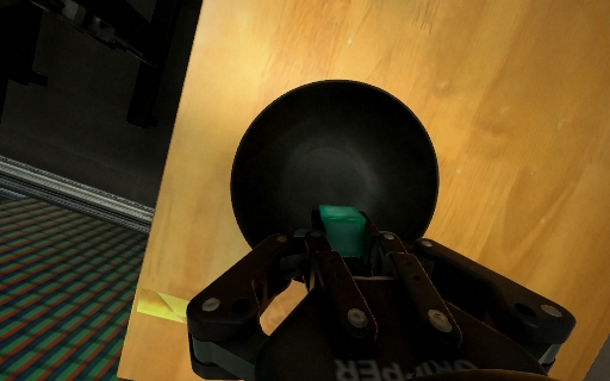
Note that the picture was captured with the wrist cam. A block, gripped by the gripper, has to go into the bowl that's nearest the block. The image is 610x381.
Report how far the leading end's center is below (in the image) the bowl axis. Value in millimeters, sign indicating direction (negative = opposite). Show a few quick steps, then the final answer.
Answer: Leading end at (334, 222), bowl at (337, 191)
Gap along the axis ≈ 10.3 mm
Pushed straight in, it lands at (332, 218)
Its miss has a component of 27.3 px down in the image
Scale that way ≈ 1.19 px/mm
Offset = 27.3 / 1.19 = 22.9 mm
Answer: 22.9

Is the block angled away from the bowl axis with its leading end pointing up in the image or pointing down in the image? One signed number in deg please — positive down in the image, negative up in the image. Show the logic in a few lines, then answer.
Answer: Leading end at (334, 222)
20 mm back along its center line: (339, 232)
If it were straight, that would be at (339, 231)
The difference has a component of 1.1 px down in the image
At about 1.38 px/mm, that's 1.1 / 1.38 = 0.8 mm
Its rear end leans asin(0.8 / 20) = 2° that way, so its leading end points up in the image
Answer: -2

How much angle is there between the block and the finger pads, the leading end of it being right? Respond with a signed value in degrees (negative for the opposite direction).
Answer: 0
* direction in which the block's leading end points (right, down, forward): [-0.05, -0.20, 0.98]
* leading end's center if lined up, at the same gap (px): (339, 193)
